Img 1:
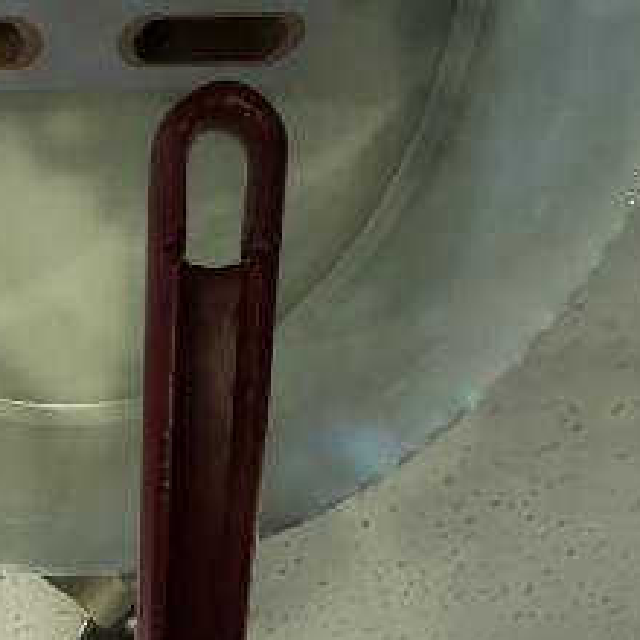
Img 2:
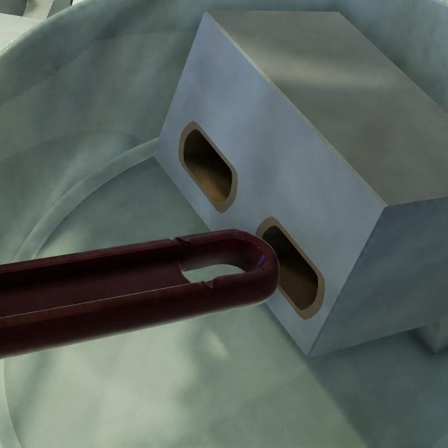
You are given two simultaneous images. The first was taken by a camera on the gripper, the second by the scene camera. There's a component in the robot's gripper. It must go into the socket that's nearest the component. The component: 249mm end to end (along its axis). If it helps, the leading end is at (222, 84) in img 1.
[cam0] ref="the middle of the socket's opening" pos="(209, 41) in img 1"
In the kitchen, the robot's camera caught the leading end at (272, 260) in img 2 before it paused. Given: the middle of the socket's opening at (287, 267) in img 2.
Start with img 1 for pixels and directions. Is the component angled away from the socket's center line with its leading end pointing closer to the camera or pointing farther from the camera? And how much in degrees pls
1 deg closer

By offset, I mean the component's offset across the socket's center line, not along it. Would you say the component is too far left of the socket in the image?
No

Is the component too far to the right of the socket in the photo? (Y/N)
Y

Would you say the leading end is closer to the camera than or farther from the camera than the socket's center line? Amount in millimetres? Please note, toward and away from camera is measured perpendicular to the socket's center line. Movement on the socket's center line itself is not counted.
4.4 mm closer

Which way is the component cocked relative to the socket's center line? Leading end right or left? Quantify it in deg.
1 deg right
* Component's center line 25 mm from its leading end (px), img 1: (211, 272)
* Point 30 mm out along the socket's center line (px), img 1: (202, 260)
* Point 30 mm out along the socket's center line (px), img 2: (183, 287)
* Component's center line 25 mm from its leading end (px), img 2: (180, 277)
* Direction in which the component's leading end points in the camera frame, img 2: [0.77, -0.07, 0.63]
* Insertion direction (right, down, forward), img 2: [0.76, -0.07, 0.65]
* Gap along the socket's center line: 7.8 mm
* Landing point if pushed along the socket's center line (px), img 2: (297, 256)
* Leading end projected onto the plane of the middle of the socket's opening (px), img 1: (224, 22)

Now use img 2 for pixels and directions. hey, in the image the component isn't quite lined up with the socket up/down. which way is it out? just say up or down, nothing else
up

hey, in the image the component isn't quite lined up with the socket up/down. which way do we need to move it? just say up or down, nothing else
down

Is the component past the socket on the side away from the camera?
No
